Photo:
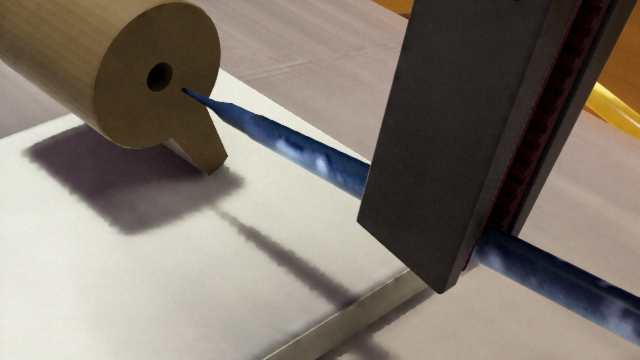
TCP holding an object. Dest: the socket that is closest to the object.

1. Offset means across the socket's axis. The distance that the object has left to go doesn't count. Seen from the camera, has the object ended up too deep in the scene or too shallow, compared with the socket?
Too deep
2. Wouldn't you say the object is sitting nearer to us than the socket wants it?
No
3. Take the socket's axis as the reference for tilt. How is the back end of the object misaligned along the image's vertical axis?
Tilted up
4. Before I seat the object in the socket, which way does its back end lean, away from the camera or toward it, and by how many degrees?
Toward the camera, by 4 degrees.
